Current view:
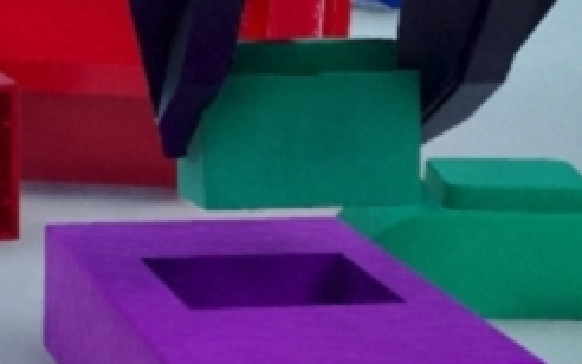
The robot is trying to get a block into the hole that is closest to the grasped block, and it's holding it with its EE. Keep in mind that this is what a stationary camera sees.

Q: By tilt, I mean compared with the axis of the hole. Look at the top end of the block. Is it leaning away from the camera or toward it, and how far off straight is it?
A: Away from the camera, 6.8 degrees

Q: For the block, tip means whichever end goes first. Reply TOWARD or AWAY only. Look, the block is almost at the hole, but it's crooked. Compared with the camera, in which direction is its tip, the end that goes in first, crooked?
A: TOWARD

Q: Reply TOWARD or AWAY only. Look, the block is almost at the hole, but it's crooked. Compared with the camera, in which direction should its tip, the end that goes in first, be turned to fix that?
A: AWAY

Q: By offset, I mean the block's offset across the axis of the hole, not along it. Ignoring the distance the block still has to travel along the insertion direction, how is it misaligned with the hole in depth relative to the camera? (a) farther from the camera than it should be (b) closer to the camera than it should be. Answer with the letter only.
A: a

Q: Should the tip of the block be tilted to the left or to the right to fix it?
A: The tip should be tilted to the left.

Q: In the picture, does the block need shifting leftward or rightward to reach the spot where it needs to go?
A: It needs shifting leftward.
